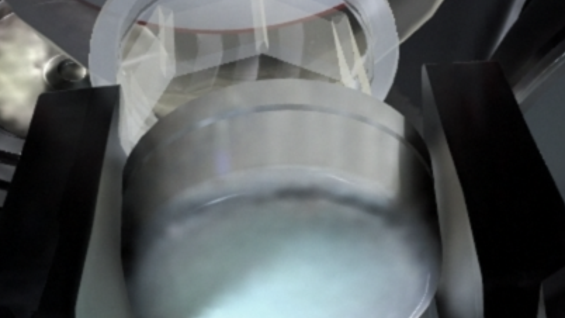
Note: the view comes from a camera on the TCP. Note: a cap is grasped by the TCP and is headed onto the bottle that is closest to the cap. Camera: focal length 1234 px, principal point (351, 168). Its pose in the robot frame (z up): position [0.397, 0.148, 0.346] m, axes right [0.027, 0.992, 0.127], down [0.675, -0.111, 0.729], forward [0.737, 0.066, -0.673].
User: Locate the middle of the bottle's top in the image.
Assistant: (250, 140)
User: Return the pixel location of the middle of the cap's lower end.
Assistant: (277, 189)
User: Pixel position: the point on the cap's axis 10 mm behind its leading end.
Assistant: (284, 277)
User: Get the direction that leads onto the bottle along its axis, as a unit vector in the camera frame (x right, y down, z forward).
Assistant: [-0.13, -0.73, 0.67]
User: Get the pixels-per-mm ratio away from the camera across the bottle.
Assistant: 8.0
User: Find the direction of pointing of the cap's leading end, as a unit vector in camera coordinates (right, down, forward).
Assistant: [-0.10, -0.74, 0.67]
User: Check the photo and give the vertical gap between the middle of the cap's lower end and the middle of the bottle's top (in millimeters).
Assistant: 1.5 mm
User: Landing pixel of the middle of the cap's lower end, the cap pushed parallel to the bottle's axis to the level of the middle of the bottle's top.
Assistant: (275, 177)
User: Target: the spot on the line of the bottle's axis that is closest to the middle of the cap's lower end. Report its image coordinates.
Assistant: (251, 152)
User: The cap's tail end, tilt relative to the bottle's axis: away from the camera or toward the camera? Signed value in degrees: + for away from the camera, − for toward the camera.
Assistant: 0
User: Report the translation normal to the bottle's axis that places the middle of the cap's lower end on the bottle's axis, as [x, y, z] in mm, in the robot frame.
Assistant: [-5.2, -1.9, 0.0]
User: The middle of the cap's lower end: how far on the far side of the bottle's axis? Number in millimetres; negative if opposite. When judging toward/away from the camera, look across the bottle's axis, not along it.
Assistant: +5.2
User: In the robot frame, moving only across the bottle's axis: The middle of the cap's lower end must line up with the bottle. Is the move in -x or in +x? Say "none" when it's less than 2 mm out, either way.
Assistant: -x
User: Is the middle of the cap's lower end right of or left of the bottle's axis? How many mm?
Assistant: right, 1.9 mm
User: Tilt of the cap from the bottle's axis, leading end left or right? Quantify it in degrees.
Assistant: right, 1°
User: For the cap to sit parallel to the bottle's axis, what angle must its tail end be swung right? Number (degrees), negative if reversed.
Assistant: +1
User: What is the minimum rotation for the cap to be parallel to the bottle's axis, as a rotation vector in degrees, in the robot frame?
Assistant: [-1, 0, 0]
